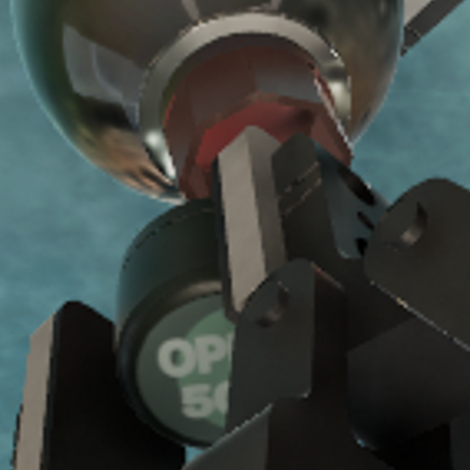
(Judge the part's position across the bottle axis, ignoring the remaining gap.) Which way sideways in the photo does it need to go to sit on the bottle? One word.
right
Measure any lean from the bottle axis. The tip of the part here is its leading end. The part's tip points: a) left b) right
b
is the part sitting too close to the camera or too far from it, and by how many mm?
too far from the camera, 11.0 mm
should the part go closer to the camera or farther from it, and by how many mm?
closer to the camera, 11.0 mm
